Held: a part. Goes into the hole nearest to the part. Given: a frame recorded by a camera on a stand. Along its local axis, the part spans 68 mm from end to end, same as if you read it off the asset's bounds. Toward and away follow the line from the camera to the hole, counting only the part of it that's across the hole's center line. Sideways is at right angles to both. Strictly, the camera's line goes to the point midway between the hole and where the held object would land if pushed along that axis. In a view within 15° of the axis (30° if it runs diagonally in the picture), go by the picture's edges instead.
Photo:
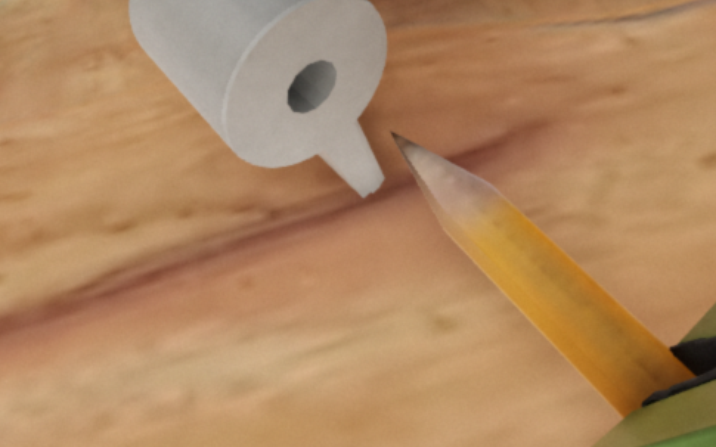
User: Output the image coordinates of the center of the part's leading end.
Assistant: [390, 131]
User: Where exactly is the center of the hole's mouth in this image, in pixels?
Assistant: [312, 87]
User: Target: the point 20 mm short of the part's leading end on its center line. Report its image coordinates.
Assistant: [512, 251]
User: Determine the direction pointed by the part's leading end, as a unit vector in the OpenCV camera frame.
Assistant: [-0.53, -0.59, 0.61]
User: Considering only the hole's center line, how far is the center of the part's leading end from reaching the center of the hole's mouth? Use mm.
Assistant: 14.3 mm
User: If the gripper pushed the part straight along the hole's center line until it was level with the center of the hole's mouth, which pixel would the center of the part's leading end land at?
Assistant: [320, 74]
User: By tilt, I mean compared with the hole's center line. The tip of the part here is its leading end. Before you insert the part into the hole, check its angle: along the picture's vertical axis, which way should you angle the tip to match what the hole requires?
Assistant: Down
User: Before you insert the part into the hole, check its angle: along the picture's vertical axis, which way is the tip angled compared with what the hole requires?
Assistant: Up
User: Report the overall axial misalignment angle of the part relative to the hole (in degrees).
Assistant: 5
